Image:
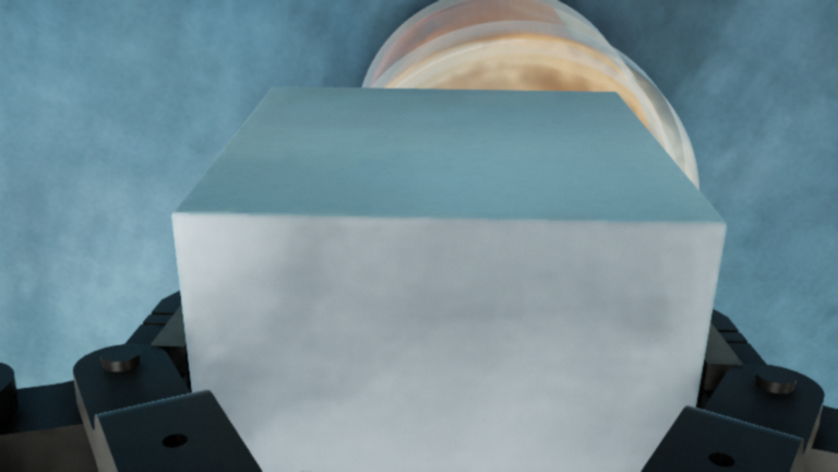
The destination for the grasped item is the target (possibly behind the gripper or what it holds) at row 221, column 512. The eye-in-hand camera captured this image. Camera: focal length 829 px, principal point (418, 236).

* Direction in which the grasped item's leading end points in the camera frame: [0.02, -0.40, 0.92]
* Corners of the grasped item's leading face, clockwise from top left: (271, 85), (618, 91), (586, 384), (289, 378)
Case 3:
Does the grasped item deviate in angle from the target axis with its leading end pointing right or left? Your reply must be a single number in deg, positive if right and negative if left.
0
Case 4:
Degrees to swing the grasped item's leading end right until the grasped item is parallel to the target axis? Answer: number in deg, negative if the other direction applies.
0
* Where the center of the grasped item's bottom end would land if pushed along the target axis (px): (439, 221)
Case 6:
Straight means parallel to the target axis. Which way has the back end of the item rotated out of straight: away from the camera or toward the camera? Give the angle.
Toward the camera, 5°
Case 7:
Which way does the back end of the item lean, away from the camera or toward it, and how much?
Toward the camera, 5 degrees.
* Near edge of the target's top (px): (494, 36)
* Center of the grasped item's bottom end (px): (440, 246)
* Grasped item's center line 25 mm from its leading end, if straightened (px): (443, 309)
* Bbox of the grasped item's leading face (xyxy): [271, 85, 618, 384]
